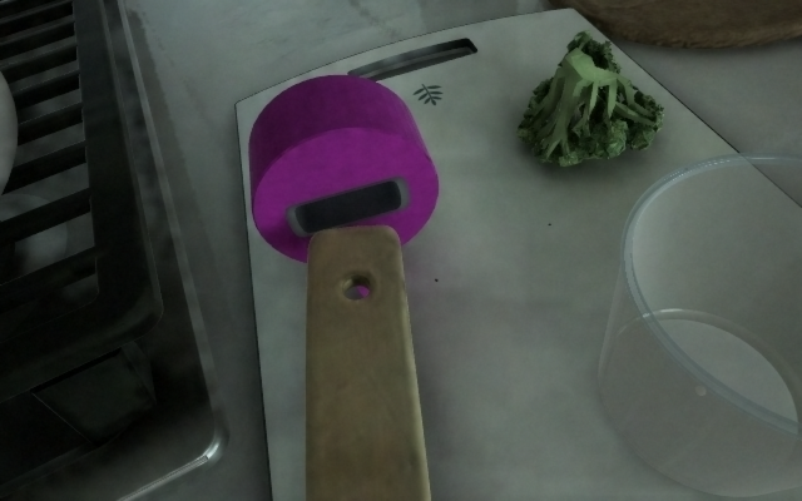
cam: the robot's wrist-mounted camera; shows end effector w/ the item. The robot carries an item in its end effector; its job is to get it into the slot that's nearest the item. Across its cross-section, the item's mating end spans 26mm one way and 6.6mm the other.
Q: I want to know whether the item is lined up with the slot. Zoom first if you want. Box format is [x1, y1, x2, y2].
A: [160, 61, 600, 501]
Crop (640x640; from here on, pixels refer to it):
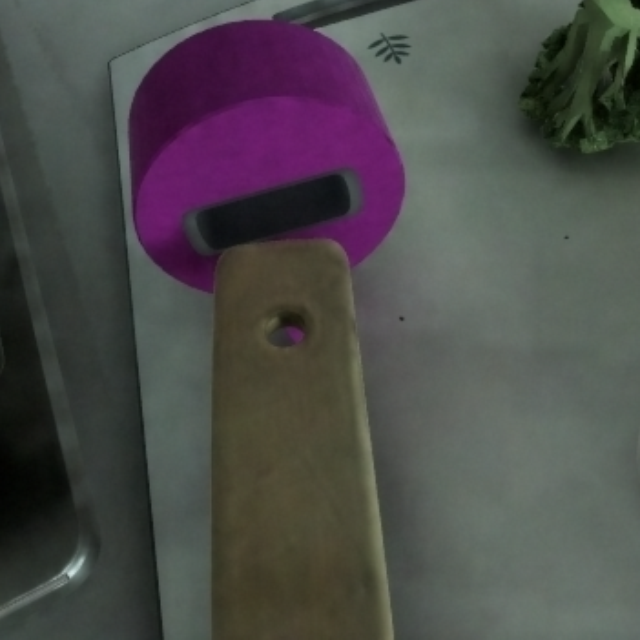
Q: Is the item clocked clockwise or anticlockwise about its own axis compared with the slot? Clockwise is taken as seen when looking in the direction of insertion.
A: Clockwise
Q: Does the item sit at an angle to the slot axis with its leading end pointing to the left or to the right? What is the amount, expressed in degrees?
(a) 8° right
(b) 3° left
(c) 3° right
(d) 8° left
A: a
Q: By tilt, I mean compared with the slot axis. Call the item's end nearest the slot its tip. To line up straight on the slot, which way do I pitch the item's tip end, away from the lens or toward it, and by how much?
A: Away from the lens, 6°
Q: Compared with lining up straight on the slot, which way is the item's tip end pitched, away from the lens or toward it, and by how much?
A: Toward the lens, 6°
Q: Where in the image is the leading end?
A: (281, 245)
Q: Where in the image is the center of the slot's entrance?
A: (275, 213)
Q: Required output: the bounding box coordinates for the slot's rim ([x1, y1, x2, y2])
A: [190, 171, 353, 252]
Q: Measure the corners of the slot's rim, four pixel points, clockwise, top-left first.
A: (190, 213), (344, 171), (353, 212), (209, 252)
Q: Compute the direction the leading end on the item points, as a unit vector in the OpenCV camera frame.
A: [-0.09, -0.84, 0.54]
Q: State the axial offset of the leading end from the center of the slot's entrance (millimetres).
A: 9.2 mm
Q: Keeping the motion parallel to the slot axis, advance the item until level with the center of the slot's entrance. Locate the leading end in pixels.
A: (274, 213)
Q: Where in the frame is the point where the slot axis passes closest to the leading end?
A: (282, 245)
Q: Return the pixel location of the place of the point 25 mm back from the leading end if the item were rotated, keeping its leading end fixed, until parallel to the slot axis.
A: (306, 349)
